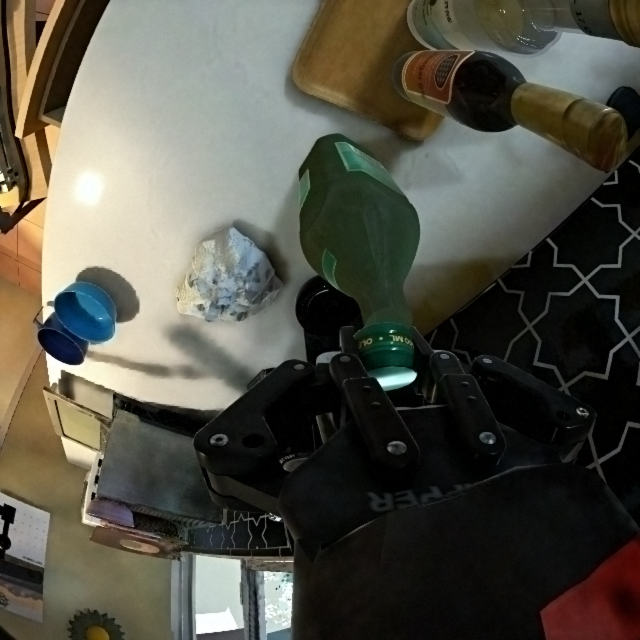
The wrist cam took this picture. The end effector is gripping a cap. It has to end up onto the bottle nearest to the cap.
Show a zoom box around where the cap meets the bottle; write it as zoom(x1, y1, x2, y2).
zoom(350, 280, 460, 390)
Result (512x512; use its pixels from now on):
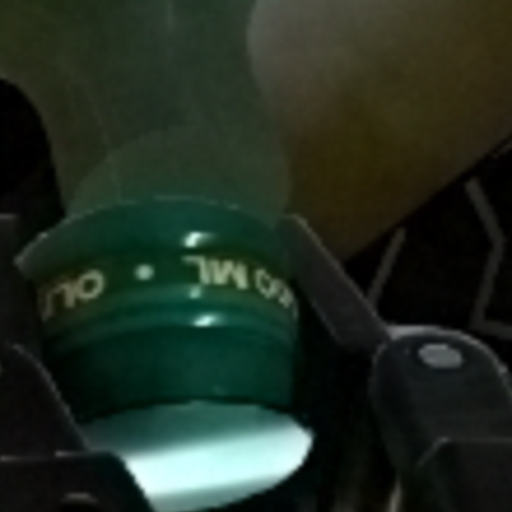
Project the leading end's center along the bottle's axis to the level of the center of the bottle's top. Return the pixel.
(139, 239)
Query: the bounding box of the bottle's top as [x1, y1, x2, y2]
[67, 123, 290, 280]
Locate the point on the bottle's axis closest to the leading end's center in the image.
(189, 237)
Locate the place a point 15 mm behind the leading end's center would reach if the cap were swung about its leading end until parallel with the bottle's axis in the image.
(175, 380)
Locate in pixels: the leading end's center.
(147, 270)
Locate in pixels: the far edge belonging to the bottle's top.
(198, 275)
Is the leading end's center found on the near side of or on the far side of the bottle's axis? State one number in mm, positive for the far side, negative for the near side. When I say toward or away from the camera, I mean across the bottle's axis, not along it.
+3.6
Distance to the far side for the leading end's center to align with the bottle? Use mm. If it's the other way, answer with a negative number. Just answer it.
-3.6
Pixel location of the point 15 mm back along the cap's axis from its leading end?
(162, 393)
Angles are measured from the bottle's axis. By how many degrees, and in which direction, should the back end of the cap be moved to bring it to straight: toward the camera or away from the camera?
8°, toward the camera
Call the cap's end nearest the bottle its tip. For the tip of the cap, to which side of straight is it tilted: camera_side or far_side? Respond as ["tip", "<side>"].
["tip", "camera_side"]
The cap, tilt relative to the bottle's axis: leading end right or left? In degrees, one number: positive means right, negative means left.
+6
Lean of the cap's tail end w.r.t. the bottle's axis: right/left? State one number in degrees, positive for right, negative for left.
-6
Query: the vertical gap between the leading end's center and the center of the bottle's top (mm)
4.5
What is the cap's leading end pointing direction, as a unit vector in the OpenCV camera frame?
[0.00, -0.82, 0.57]
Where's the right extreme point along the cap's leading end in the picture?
(286, 245)
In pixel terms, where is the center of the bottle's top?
(180, 206)
